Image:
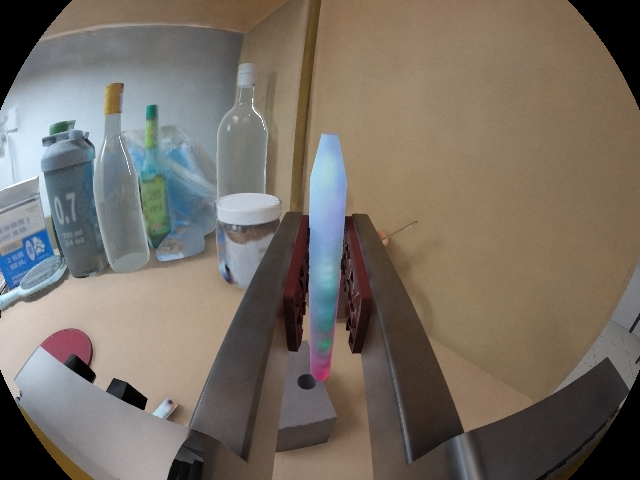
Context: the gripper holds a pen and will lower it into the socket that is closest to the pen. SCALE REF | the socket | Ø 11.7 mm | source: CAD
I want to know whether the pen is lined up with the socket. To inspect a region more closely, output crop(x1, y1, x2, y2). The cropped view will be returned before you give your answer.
crop(280, 300, 380, 400)
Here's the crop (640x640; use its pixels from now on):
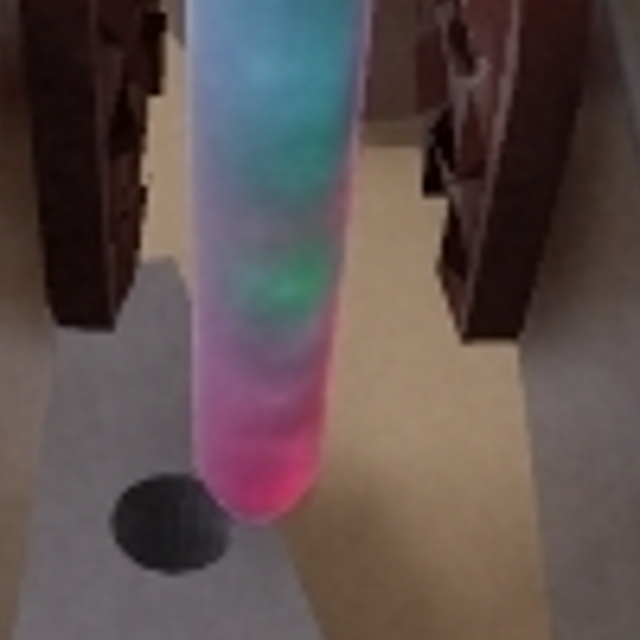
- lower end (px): (256, 483)
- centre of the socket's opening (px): (173, 523)
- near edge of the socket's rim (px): (164, 573)
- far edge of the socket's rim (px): (181, 474)
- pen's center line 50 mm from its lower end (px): (271, 167)
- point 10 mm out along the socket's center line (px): (179, 467)
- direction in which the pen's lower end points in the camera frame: [-0.02, 0.85, 0.53]
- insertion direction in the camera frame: [-0.09, 0.91, 0.40]
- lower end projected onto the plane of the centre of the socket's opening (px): (248, 529)
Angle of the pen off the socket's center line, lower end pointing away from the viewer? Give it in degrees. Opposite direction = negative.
9
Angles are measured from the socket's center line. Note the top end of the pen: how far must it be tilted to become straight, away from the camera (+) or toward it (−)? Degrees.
9°
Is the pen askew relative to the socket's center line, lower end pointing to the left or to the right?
right
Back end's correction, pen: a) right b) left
a
